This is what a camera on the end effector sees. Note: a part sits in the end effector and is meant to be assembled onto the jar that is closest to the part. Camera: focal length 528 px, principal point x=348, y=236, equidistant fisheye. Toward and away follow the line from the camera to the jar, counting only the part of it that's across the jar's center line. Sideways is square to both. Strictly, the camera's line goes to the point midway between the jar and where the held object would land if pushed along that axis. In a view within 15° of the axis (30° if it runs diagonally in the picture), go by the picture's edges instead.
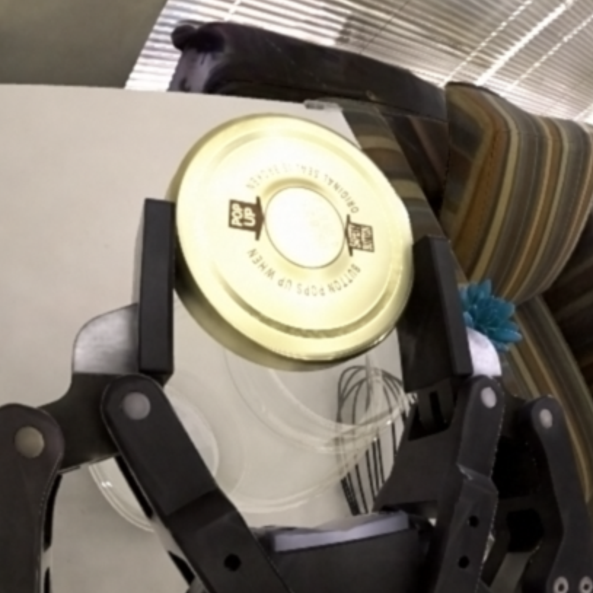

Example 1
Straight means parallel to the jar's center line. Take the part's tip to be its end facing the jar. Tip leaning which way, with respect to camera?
Away from the camera.
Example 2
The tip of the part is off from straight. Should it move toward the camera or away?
toward
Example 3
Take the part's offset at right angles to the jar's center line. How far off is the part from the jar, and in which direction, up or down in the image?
28.0 mm up
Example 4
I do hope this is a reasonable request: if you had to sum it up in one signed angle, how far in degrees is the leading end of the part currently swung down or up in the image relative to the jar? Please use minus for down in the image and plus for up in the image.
+2.7°
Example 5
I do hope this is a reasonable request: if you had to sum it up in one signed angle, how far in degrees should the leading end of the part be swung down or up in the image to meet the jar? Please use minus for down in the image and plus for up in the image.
-2.7°
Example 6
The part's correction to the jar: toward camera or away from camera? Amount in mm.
Away from camera, 6.8 mm.
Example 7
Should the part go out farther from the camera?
Yes
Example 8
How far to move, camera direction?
6.8 mm away from the camera.
